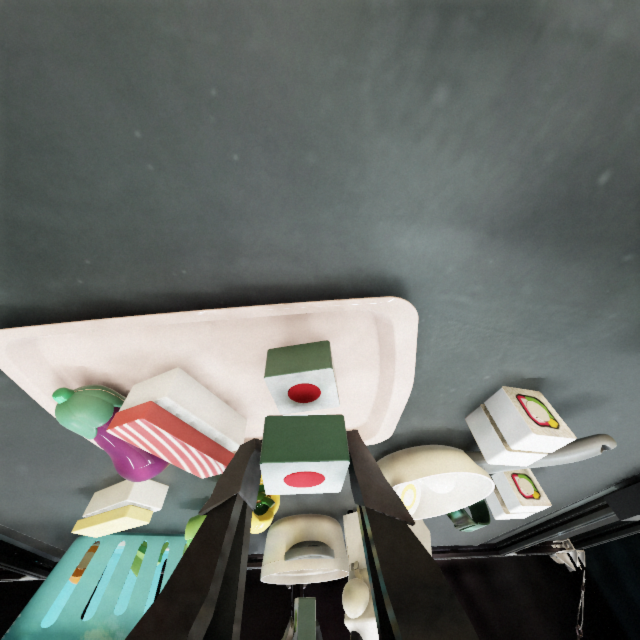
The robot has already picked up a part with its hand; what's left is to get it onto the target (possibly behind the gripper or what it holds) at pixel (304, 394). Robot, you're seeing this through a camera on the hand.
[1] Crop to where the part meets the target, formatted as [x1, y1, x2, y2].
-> [230, 330, 390, 490]
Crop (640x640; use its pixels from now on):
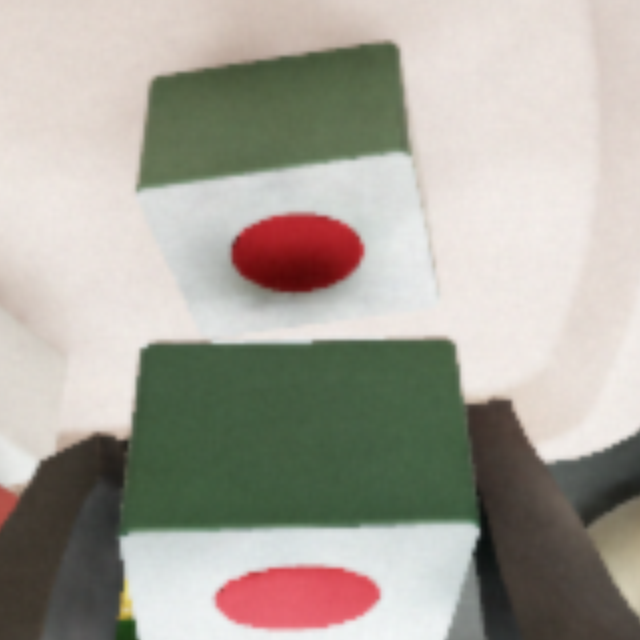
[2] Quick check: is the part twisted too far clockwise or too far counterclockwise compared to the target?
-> clockwise
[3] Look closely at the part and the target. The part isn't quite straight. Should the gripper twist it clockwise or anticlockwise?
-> anticlockwise
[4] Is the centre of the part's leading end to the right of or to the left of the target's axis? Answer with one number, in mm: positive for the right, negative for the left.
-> -0.4
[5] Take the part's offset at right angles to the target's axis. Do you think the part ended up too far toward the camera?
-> No
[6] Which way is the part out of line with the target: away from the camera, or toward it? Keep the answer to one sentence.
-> It is out of line away from the camera.
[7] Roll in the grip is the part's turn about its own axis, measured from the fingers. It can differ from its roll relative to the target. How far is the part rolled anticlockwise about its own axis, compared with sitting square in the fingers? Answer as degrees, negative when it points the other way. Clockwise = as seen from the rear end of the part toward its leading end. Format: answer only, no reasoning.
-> -7.2
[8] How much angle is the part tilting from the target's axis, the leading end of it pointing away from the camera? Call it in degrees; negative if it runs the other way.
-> -0.4
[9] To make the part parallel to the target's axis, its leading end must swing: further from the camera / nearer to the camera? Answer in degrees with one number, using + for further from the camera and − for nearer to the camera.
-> 0.4
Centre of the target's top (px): [297, 256]
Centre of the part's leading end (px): [296, 414]
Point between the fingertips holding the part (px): [297, 412]
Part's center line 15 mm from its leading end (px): [297, 540]
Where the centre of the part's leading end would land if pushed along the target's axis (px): [295, 268]
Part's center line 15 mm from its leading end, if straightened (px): [297, 540]
